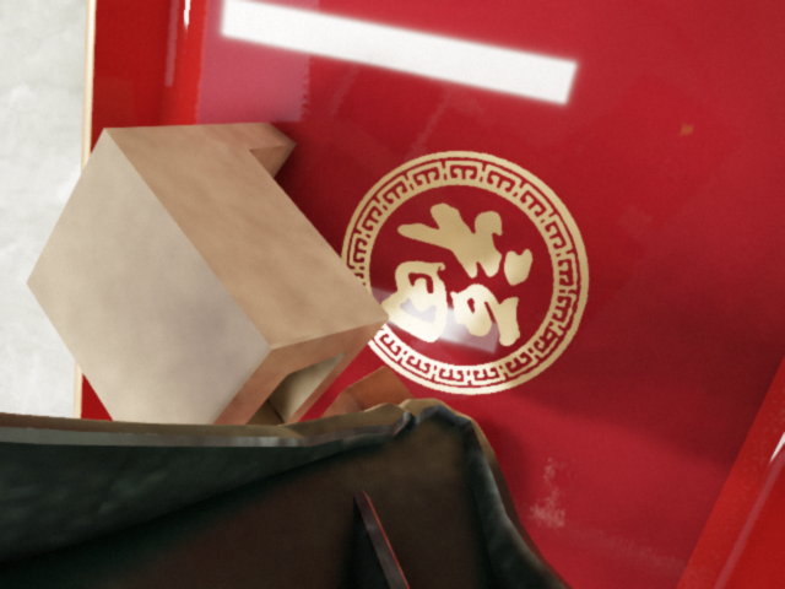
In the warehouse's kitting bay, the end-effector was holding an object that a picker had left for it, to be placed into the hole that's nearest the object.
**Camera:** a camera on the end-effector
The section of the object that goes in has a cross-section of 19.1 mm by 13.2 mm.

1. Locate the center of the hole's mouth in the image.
(288, 399)

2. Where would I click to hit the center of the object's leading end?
(338, 401)

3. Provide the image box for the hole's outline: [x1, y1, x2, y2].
[232, 351, 347, 441]

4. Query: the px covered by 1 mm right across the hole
6.0

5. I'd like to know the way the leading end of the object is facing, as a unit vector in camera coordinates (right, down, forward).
[-0.62, -0.70, 0.35]

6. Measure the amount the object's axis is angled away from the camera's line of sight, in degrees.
74.0°

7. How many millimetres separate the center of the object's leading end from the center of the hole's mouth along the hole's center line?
4 mm

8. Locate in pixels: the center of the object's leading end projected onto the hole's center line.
(301, 417)

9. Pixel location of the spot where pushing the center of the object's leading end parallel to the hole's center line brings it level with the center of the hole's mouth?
(325, 384)

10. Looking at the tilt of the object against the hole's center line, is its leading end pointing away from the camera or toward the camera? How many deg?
Away, 3.9°

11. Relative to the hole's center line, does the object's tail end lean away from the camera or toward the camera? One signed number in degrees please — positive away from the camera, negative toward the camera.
-3.9

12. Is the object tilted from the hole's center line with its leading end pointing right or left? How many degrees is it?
0.0°

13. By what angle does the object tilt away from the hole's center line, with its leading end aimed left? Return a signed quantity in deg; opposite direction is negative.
0.0

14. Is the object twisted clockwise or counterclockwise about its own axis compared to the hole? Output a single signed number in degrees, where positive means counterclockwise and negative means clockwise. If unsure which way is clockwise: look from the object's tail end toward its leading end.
0.4

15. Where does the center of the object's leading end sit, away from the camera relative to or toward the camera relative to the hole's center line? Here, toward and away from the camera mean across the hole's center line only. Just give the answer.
Away
